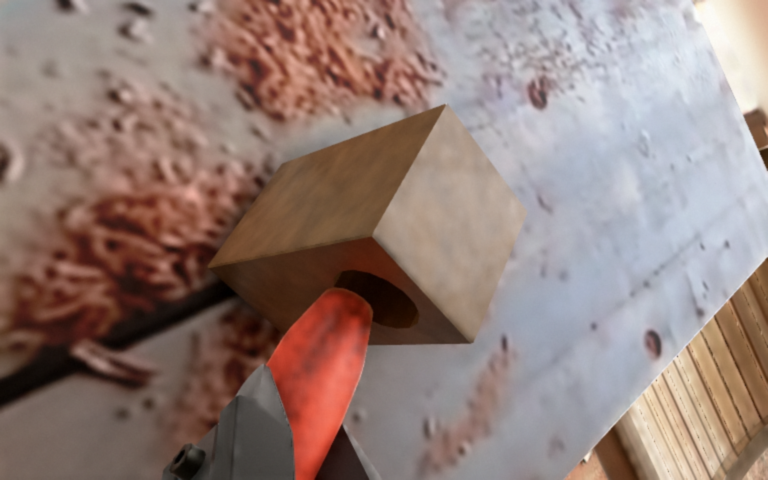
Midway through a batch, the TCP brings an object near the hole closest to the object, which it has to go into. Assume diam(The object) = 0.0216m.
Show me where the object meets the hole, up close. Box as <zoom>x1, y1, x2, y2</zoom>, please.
<zoom>250, 190, 470, 410</zoom>
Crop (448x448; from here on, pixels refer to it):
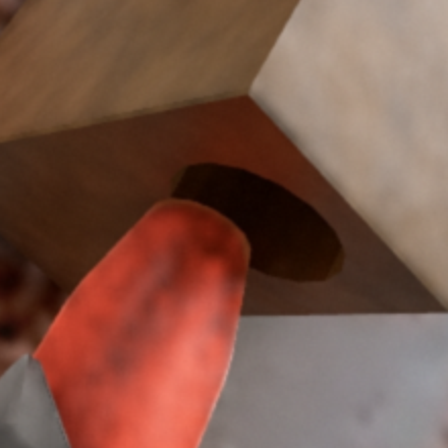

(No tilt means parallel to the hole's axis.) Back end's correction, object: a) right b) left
b

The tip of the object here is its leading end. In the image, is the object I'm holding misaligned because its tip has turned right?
No

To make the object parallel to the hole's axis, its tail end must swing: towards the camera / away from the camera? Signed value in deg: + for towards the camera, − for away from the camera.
-4

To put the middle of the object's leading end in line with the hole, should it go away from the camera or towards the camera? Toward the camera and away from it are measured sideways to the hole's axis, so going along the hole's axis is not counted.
towards
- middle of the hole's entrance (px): (255, 224)
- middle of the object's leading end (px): (199, 234)
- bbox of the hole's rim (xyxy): [170, 163, 345, 281]
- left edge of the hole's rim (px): (170, 178)
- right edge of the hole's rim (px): (341, 271)
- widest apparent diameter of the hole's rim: 191 px
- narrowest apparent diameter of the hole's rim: 87 px
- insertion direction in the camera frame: [0.41, -0.74, 0.53]
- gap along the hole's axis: 4 mm
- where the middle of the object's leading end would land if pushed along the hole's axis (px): (213, 208)
